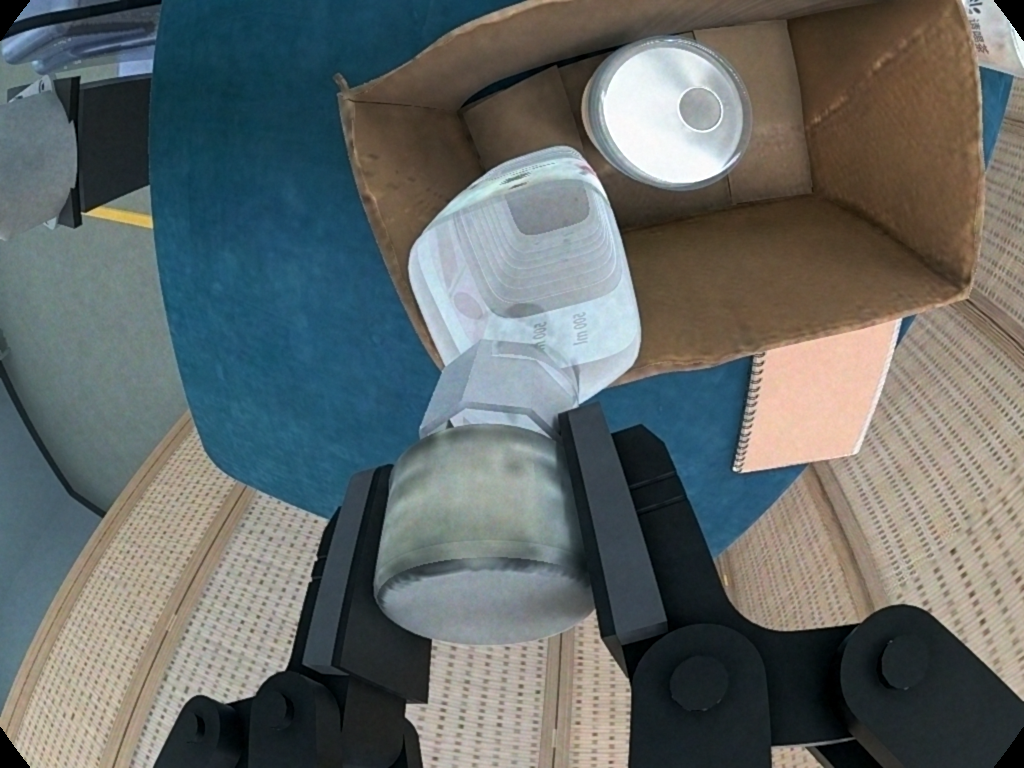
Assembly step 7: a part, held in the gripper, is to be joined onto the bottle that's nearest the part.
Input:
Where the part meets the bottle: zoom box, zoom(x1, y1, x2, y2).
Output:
zoom(240, 290, 590, 640)
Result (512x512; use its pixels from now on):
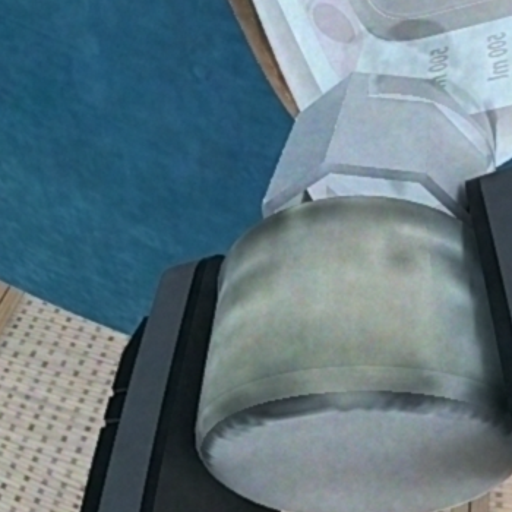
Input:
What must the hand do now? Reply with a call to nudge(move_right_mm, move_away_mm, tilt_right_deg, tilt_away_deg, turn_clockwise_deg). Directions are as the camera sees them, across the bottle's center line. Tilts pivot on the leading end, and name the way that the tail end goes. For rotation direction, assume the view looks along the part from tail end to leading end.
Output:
nudge(0.1, -4.4, -8, 1, 0)
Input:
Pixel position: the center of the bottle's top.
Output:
[371, 251]
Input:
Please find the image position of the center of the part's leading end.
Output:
[361, 300]
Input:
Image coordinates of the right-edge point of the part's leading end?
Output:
[499, 306]
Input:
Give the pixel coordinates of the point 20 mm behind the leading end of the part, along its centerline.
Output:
[364, 462]
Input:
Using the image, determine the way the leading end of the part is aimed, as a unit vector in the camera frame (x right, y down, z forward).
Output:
[-0.05, -0.59, 0.80]
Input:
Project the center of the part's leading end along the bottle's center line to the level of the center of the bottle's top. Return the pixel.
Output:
[365, 275]
